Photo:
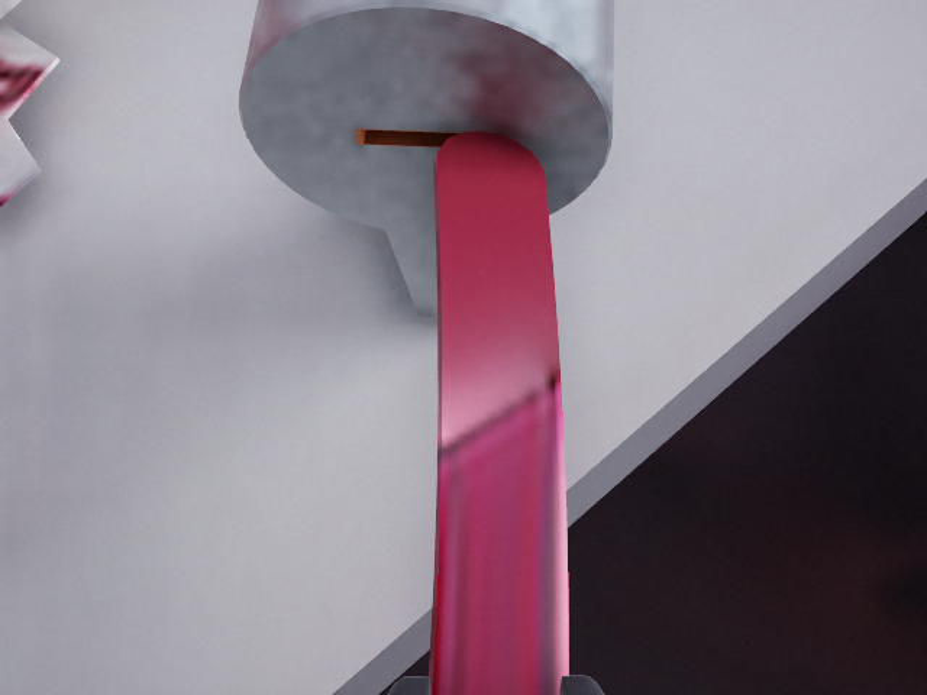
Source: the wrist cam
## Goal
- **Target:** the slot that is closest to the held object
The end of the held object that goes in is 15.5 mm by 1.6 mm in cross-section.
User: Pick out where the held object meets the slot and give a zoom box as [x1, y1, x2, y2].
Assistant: [250, 70, 710, 530]
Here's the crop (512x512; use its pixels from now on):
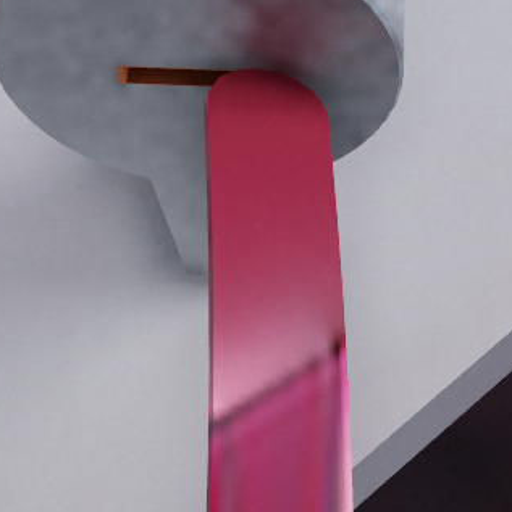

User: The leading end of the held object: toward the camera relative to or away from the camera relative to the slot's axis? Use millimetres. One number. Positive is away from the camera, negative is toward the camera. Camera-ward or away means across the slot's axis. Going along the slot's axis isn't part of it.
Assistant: -2.4

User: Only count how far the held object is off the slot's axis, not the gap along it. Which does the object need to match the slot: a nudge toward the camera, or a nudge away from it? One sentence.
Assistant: It needs a nudge away from the camera.

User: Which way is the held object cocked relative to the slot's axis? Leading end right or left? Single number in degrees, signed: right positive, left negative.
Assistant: -3

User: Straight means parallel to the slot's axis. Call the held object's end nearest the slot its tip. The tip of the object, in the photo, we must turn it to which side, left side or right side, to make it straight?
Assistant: right

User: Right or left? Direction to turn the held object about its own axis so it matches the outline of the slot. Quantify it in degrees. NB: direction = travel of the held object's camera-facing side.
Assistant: 21° left

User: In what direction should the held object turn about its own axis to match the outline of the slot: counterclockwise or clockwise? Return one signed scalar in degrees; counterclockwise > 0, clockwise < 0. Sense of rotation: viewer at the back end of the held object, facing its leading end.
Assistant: 21

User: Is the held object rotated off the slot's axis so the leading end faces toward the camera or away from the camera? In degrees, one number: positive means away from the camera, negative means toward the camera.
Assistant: 1
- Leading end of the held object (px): [268, 74]
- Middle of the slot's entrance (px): [194, 77]
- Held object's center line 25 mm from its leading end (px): [268, 257]

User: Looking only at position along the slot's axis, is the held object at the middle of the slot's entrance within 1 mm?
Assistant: Yes
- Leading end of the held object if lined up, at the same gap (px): [194, 79]
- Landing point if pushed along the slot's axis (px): [269, 72]
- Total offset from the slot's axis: 9.2 mm
